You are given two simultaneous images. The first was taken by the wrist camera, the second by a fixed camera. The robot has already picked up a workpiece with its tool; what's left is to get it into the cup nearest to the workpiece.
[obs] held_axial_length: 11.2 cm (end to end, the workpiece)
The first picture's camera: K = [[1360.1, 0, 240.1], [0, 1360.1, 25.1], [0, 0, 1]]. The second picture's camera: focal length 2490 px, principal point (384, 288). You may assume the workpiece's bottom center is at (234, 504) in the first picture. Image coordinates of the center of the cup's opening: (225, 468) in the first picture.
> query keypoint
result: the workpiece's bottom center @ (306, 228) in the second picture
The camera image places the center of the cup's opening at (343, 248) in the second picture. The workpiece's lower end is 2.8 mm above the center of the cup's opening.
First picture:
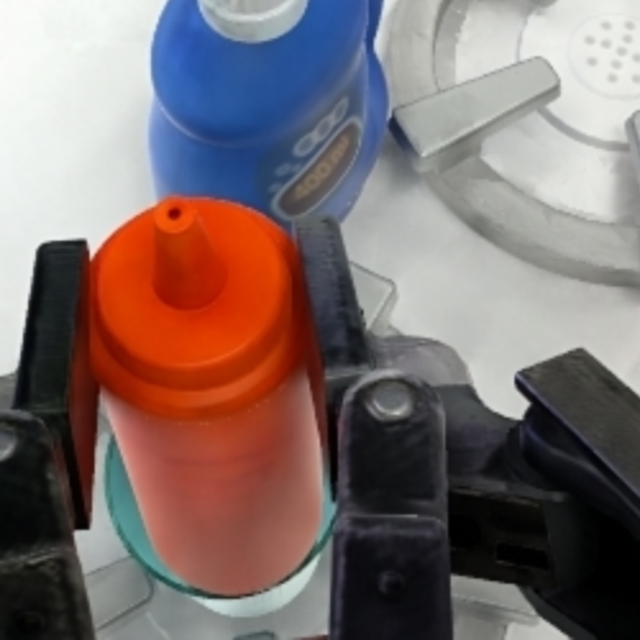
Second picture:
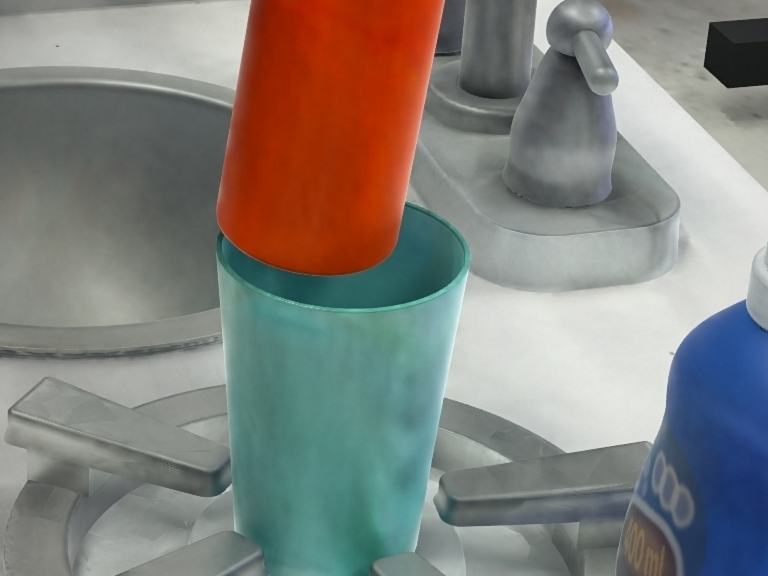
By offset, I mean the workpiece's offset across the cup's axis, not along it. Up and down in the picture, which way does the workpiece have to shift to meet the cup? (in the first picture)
Up
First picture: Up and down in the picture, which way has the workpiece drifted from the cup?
Down
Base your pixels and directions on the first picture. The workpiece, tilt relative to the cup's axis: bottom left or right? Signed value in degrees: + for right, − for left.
-0.1
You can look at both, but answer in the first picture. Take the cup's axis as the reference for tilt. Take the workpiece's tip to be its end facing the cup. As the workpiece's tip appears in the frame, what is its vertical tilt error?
Tip tilted down
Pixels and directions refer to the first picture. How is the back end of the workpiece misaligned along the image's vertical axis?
Tilted up
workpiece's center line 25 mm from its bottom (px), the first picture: (224, 456)
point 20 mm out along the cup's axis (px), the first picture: (217, 443)
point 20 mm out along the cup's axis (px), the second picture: (349, 153)
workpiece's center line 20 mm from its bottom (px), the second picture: (322, 137)
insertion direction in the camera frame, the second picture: [-0.06, 0.87, 0.48]
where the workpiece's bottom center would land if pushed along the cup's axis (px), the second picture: (305, 241)
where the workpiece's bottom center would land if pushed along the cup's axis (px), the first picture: (235, 507)
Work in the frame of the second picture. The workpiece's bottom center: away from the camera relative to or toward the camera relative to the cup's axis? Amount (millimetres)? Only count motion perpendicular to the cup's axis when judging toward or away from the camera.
2.1 mm away
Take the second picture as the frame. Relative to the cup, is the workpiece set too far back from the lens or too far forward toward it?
Too far back from the lens, 2.1 mm.
